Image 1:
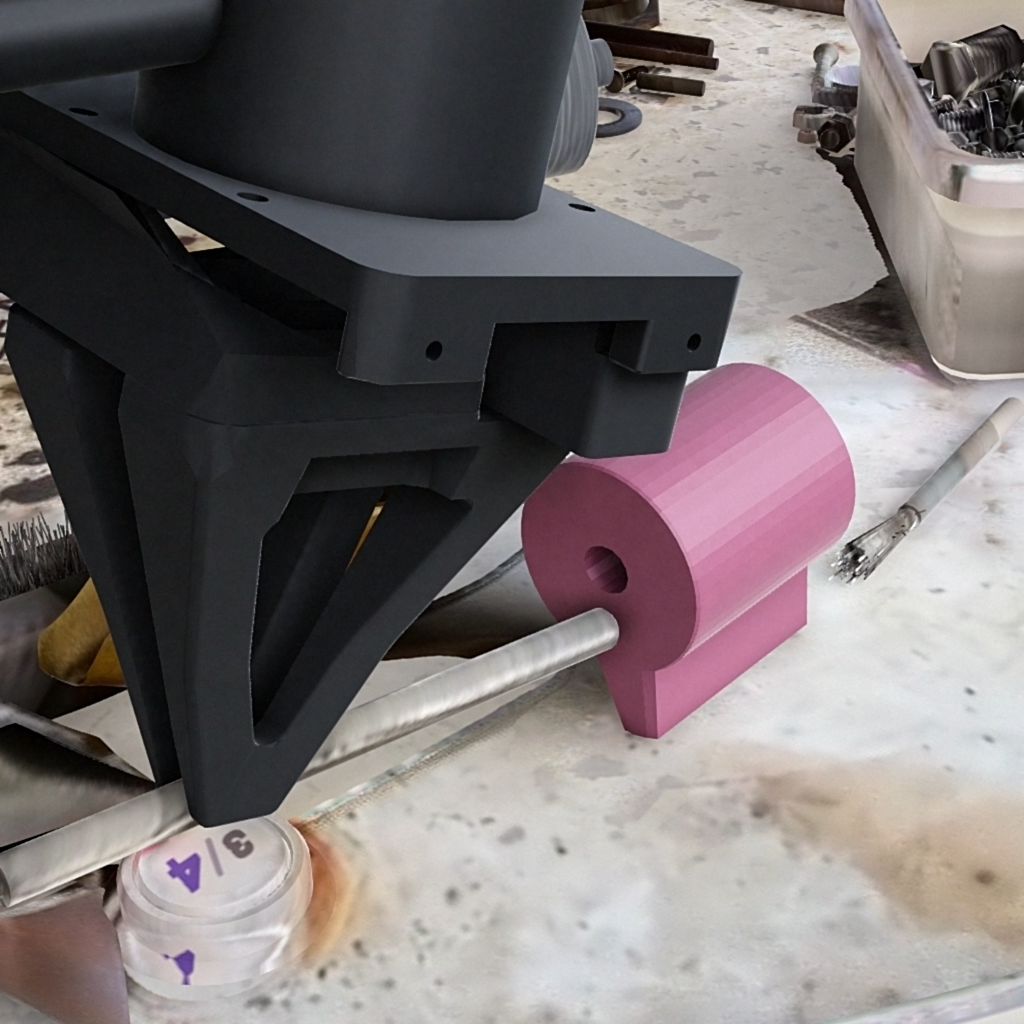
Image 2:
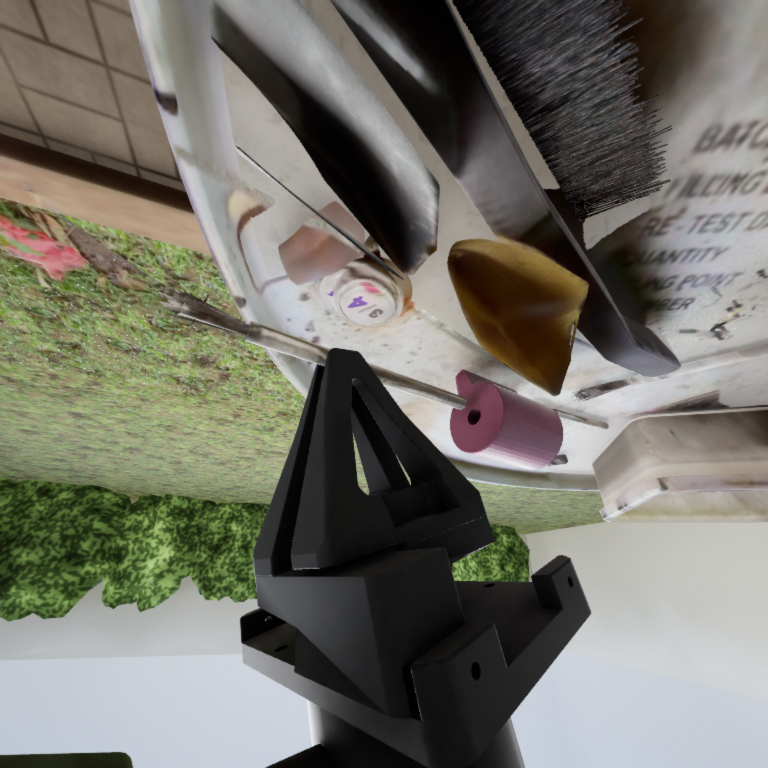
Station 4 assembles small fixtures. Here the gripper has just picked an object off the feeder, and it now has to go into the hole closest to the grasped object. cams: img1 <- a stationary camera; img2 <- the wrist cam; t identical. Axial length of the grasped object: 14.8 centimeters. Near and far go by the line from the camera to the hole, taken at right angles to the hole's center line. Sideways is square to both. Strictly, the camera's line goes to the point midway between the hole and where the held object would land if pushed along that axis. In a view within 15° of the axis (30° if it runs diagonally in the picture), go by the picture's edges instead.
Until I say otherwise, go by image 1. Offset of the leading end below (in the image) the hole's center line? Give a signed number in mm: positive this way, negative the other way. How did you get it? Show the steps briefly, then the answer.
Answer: Leading end at (609, 625), hole at (605, 569)
Gap along the axis ≈ 3.5 mm
Pushed straight in, it lands at (621, 617)
Its miss has a component of 47.9 px toward the bottom of the picture
Scale that way ≈ 5.64 px/mm
Offset = 47.9 / 5.64 = 8.5 mm
Answer: 8.5
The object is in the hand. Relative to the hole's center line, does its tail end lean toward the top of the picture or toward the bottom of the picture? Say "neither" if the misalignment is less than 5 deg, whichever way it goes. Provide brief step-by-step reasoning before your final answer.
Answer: Leading end at (609, 625)
50 mm back along its center line: (380, 717)
If it were straight, that would be at (413, 763)
The difference has a component of 56.2 px toward the top of the picture
At about 6.15 px/mm, that's 56.2 / 6.15 = 9.1 mm
Its tail end leans asin(9.1 / 50) = 10° that way, so its leading end points toward the bottom of the picture
Answer: Up
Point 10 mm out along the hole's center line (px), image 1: (569, 594)
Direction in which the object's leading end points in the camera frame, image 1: [0.77, -0.27, 0.57]
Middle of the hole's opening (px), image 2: (474, 416)
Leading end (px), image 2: (463, 403)
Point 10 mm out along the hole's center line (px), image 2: (460, 411)
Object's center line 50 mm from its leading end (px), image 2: (398, 379)
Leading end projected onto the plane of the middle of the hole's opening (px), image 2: (467, 405)
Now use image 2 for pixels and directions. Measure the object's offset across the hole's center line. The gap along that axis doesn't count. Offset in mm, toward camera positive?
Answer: -8.0 mm
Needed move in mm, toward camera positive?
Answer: 8.0 mm
